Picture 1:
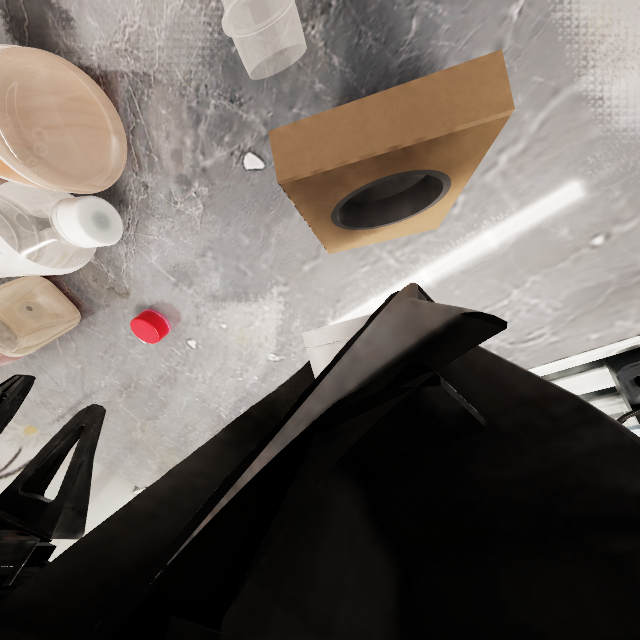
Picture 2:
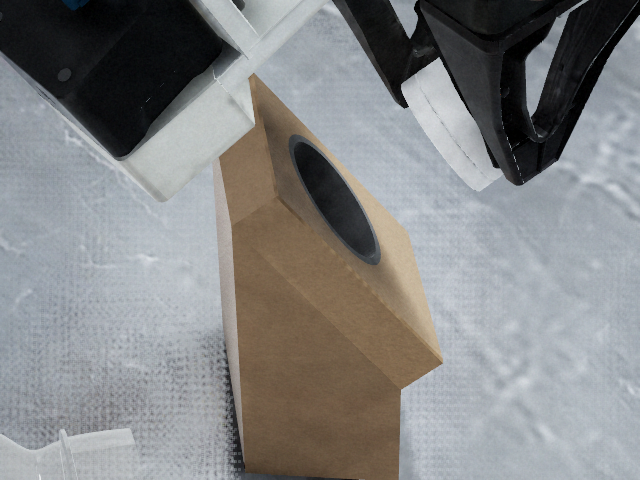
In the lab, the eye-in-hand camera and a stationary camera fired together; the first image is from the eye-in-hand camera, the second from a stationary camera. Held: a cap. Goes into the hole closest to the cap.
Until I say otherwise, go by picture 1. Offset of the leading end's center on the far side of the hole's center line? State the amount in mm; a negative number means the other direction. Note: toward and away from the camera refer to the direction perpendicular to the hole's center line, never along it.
-11

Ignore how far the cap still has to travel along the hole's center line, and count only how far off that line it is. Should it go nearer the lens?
No

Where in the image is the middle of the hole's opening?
(387, 205)

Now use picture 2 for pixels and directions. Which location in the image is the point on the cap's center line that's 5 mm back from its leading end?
(457, 125)

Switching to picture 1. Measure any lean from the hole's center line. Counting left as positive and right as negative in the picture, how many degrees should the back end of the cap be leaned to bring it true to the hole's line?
5.1°

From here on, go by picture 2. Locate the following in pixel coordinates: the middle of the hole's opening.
(335, 199)

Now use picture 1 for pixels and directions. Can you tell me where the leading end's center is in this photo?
(352, 319)

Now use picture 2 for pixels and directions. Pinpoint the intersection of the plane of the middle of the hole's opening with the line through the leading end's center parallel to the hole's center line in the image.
(320, 217)

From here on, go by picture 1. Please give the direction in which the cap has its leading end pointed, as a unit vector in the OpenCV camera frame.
[-0.26, -0.96, 0.05]

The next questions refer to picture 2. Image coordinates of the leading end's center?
(440, 137)

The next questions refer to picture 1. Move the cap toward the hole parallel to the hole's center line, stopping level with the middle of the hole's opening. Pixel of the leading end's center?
(331, 206)

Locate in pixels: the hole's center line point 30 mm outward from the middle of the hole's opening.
(405, 295)

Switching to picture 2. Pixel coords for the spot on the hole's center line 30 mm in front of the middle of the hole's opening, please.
(434, 133)

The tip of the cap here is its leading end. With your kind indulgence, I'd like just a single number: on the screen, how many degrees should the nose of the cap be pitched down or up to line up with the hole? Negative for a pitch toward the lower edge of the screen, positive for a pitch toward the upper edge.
+2.3°

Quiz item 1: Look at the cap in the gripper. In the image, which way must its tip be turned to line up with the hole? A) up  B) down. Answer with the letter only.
A
